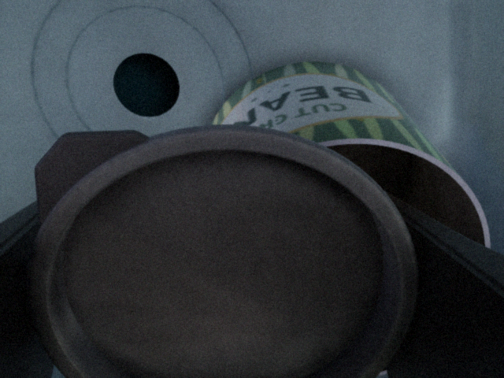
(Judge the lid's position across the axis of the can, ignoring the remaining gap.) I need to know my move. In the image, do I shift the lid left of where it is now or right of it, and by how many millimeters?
Right of it, 22.4 mm
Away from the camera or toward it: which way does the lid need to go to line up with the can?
away
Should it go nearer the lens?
No
